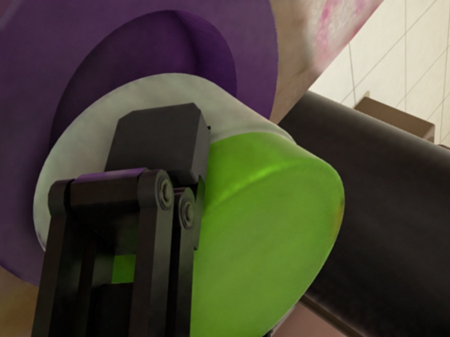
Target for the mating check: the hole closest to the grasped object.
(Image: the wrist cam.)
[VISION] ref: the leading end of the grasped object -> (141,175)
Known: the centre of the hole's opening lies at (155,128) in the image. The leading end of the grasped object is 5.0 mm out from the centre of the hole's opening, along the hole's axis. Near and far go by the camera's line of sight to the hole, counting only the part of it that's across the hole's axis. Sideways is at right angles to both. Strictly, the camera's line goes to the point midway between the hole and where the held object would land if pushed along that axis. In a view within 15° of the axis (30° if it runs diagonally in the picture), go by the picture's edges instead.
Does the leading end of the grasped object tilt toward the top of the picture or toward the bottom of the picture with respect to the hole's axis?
Up
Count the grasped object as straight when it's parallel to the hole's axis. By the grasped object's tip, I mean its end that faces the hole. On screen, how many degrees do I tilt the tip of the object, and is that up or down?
8°, down
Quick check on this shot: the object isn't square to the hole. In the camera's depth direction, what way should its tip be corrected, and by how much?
Toward the camera, 2°
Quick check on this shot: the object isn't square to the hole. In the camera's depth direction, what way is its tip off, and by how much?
Away from the camera, 2°
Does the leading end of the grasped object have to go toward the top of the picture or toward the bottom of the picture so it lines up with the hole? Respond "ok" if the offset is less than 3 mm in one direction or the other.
Up
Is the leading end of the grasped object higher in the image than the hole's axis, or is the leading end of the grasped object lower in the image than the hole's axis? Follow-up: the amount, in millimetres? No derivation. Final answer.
Lower, 13.7 mm
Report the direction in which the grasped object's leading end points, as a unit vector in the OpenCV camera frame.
[-0.62, -0.53, 0.58]
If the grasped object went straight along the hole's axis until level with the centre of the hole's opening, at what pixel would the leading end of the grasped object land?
(131,168)
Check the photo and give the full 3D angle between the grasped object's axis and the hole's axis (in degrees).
8 degrees
